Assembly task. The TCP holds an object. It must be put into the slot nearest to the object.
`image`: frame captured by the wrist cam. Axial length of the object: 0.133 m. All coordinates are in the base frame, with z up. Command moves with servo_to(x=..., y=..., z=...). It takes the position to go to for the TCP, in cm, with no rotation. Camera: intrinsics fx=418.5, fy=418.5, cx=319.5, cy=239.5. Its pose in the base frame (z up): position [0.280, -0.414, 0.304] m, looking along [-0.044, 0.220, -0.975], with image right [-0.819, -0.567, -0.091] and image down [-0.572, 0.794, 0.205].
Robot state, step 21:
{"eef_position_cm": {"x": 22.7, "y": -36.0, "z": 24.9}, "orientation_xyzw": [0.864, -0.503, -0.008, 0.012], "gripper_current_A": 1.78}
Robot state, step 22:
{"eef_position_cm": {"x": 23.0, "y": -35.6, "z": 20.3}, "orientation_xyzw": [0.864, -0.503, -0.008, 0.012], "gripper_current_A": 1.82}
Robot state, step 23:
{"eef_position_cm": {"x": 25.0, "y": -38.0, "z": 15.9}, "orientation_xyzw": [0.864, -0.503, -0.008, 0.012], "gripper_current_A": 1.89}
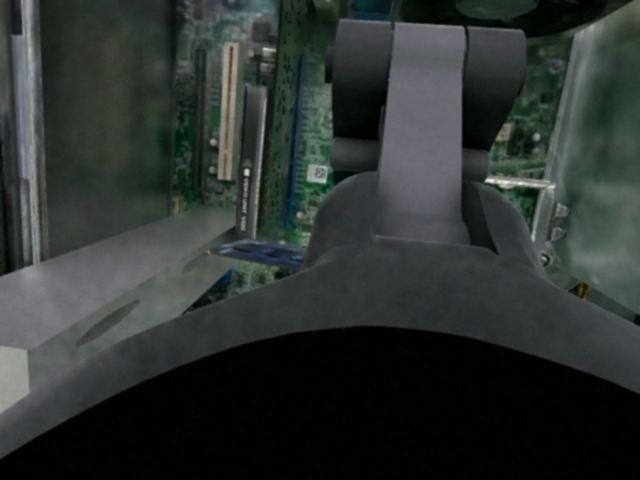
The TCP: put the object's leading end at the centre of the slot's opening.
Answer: servo_to(x=25.7, y=-36.6, z=16.2)
